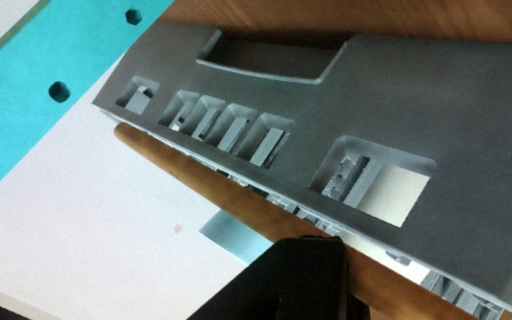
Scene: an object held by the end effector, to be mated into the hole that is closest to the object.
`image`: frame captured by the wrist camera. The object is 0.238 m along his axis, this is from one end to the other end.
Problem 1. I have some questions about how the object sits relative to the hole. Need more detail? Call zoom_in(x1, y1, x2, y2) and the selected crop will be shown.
zoom_in(30, 40, 160, 170)
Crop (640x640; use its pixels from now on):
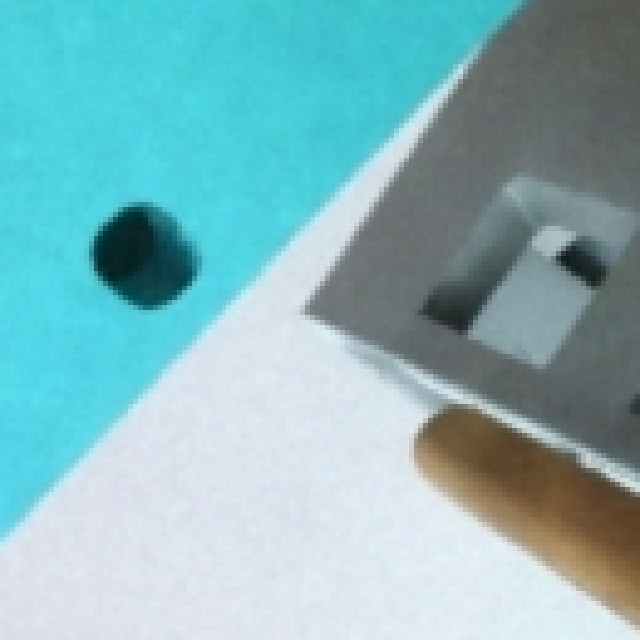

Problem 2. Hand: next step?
Shift the object 2.1 mm to the left and 4.5 mm toward the top of the picture. Then guide it straight in.
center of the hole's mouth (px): (146, 256)
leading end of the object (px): (456, 449)
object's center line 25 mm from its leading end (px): (573, 520)
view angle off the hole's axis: 14 deg
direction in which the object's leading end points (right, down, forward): [-0.51, -0.23, 0.83]

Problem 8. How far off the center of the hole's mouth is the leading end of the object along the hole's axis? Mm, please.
Can't tell exactly when looking along the axis: roughly 85 to 115 mm. A look from the side would settle it.
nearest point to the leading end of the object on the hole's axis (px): (424, 392)
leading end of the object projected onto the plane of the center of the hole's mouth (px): (171, 299)
